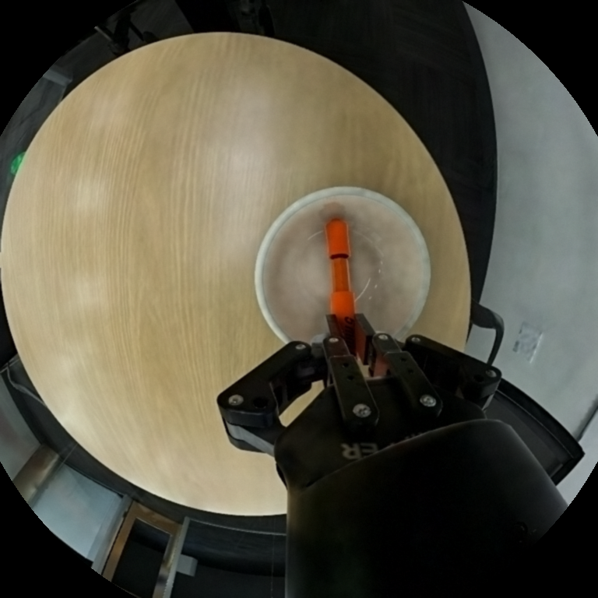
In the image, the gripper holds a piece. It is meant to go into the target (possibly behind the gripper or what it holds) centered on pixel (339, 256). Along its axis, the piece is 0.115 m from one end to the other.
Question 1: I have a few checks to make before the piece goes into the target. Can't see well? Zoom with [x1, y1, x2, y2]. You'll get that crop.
[290, 240, 390, 340]
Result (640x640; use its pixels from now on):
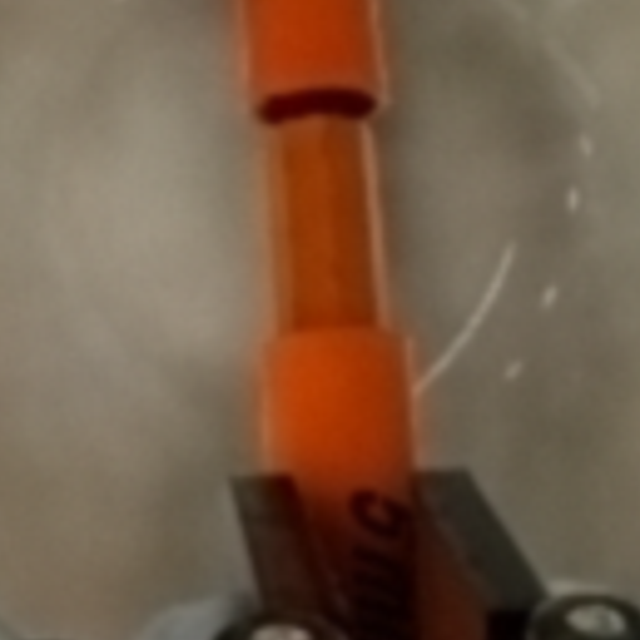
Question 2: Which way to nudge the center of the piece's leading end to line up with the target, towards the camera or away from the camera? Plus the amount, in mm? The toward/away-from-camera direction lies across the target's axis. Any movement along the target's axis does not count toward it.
0.5 mm towards
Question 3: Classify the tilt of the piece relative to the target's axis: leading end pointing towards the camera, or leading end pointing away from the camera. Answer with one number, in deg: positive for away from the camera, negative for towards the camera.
5
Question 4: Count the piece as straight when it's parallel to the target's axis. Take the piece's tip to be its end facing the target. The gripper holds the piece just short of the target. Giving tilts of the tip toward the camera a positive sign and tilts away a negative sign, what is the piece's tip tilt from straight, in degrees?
-5°
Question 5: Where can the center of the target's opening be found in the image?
(317, 108)
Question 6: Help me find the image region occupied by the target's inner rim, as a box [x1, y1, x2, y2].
[258, 88, 377, 128]
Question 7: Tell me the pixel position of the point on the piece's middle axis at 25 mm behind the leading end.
(333, 330)
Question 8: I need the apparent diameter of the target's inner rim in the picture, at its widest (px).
119
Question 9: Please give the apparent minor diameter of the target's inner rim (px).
39
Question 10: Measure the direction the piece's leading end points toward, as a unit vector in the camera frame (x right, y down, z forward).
[-0.02, -0.97, 0.24]
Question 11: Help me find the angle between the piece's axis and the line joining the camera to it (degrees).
68
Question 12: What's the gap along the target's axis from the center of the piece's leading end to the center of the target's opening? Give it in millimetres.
3.4 mm
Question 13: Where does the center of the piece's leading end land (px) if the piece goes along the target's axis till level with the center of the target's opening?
(315, 110)
